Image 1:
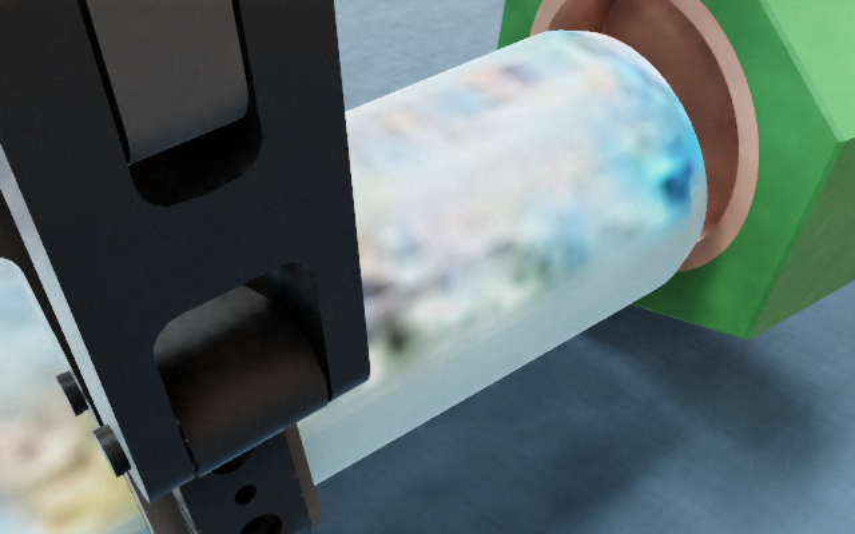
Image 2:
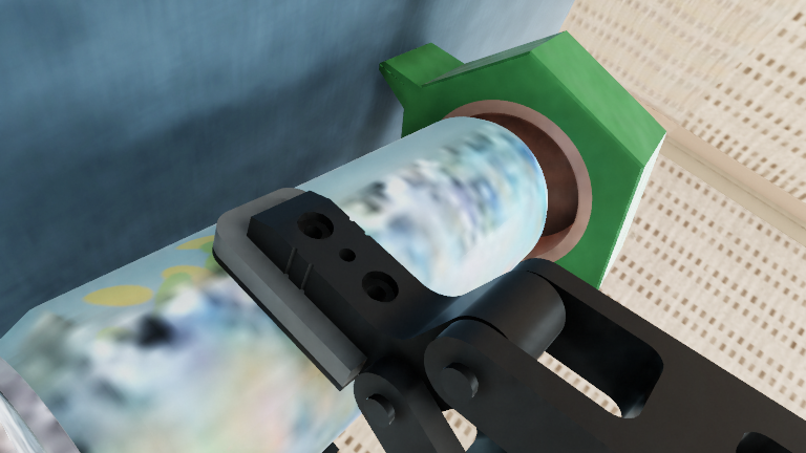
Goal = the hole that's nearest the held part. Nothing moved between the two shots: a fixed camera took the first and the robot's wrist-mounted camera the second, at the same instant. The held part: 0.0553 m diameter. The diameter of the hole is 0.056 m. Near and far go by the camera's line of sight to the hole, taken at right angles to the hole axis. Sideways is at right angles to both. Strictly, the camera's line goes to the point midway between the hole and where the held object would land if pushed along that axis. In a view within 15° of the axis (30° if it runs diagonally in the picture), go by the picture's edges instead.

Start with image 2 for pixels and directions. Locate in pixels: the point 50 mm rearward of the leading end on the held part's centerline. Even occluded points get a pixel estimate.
[394, 247]
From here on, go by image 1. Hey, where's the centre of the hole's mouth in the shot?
[627, 121]
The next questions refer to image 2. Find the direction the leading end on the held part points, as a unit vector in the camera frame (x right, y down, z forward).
[0.59, -0.38, 0.71]
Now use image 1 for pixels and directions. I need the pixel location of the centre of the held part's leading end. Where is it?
[613, 153]
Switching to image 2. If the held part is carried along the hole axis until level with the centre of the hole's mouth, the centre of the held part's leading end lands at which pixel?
[486, 183]
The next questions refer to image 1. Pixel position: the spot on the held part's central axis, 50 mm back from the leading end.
[407, 254]
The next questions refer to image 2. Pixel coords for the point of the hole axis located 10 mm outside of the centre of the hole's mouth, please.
[487, 201]
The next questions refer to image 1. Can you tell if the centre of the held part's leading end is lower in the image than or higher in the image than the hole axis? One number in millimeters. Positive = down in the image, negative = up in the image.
5
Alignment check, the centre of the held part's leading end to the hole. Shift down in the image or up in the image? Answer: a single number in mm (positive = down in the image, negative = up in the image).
-5
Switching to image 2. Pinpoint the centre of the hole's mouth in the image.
[499, 189]
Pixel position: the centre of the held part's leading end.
[480, 189]
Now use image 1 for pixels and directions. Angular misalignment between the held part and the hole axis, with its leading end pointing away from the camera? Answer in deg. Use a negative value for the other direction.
-3
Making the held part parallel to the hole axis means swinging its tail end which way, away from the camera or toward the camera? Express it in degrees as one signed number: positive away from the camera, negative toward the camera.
-3
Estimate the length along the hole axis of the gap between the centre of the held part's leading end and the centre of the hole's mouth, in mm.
5 mm
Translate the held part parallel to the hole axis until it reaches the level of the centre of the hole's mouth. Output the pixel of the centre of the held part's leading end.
[630, 147]
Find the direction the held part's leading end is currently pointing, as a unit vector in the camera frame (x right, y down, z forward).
[0.82, -0.41, 0.40]
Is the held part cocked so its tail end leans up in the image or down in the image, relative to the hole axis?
down
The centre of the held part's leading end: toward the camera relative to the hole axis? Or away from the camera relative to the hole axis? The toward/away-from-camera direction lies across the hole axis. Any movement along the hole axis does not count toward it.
away
